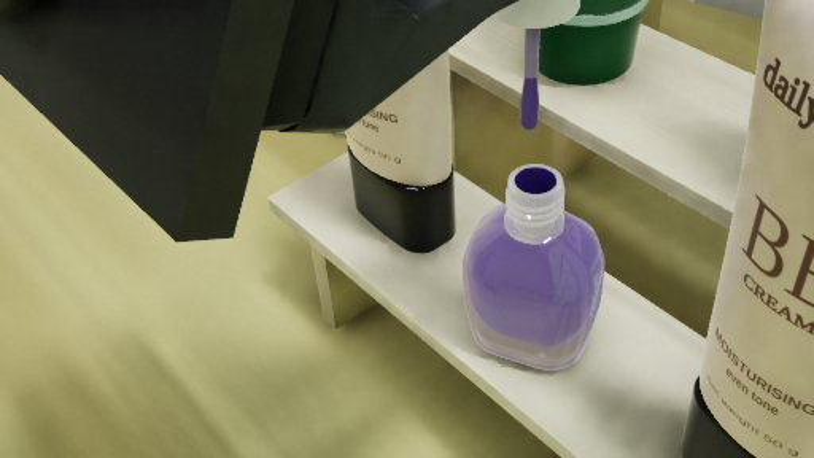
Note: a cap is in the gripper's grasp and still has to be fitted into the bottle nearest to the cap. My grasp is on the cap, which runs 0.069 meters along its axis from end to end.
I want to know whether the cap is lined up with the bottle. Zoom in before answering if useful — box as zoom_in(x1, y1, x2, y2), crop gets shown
zoom_in(380, 0, 650, 270)
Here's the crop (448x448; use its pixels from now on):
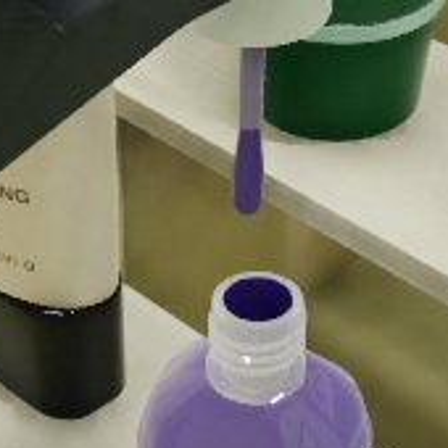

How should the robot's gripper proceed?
It's lined up and straight, so guide it straight in.
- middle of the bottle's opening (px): x=257, y=298
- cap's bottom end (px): x=246, y=208
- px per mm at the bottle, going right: 7.6
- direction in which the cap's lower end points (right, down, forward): [0.06, 0.74, 0.67]
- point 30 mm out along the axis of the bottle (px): x=263, y=105
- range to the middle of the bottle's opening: 20.8 cm
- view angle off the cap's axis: 54 deg
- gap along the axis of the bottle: 15 mm
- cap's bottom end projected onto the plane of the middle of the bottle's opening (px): x=244, y=301
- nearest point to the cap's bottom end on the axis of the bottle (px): x=260, y=205
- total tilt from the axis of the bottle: 1 deg
